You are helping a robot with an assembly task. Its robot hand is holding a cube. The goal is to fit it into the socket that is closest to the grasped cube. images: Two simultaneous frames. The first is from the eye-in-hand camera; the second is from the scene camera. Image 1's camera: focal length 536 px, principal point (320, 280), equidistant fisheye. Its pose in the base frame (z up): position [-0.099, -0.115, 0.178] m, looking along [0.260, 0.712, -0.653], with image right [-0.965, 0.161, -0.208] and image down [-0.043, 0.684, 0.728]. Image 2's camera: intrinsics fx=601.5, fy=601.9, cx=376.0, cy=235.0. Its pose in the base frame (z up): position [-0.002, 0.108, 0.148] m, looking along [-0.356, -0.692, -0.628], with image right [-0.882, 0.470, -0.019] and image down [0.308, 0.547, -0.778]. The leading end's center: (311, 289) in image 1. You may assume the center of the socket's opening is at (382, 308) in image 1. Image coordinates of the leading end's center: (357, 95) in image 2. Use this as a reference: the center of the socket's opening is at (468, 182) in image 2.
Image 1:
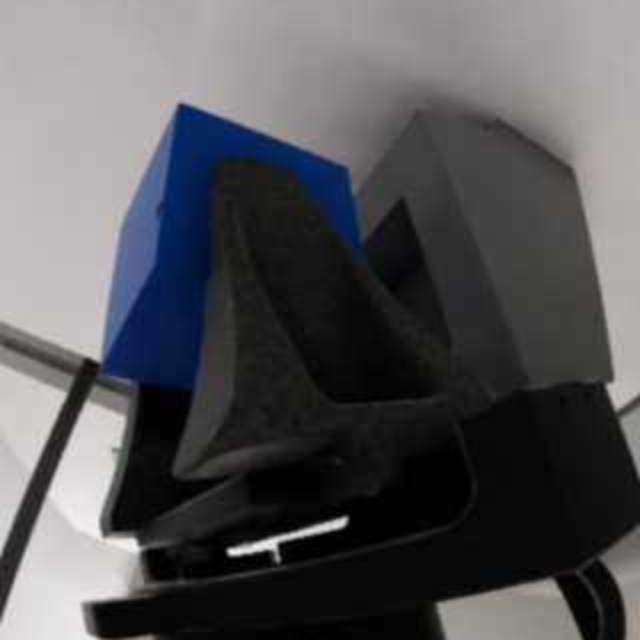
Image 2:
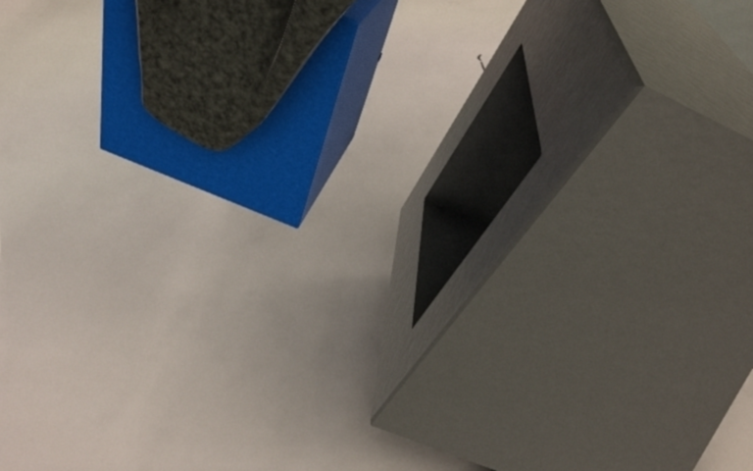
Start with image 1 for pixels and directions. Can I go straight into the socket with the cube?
Not yet. Tilt the cube's rear end 10° toward the bottom of the picture and 3° further from the camera, pivoting on its leading end. Shift the cube 4.1 mm toward the bottom of the picture and 11.0 mm further from the camera. Then slide it straight in.
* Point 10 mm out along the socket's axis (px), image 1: (354, 306)
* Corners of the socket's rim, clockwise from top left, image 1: (402, 194), (453, 345), (361, 413), (331, 282)
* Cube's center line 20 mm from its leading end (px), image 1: (244, 270)
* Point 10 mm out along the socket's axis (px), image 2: (429, 164)
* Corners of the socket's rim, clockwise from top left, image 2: (521, 42), (542, 154), (411, 330), (424, 198)
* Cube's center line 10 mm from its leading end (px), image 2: (318, 79)
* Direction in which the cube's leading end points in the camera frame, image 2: [0.93, 0.38, 0.00]
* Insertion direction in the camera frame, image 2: [0.91, 0.38, 0.17]
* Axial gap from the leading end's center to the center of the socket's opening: 30.7 mm
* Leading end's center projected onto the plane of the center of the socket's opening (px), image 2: (473, 148)
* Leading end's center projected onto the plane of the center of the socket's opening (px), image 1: (403, 296)
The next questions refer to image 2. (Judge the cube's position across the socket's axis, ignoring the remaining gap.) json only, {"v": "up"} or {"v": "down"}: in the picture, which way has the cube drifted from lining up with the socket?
{"v": "up"}
